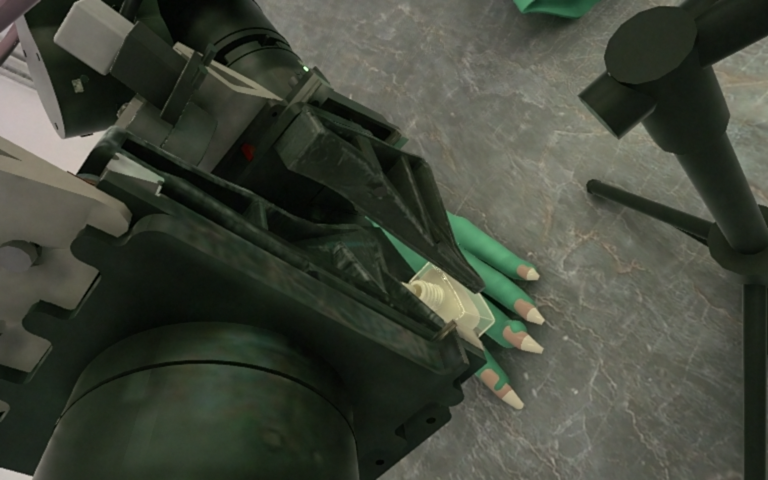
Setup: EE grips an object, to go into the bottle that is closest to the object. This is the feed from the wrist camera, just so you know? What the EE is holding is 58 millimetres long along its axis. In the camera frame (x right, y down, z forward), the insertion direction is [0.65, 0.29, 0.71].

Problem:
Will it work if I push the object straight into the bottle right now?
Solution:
Yes. It's lined up and straight, so slide it straight in.
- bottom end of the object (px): (414, 291)
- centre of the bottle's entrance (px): (415, 291)
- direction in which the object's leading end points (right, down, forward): [0.67, 0.30, 0.68]
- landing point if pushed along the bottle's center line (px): (416, 291)
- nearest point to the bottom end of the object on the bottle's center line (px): (414, 290)
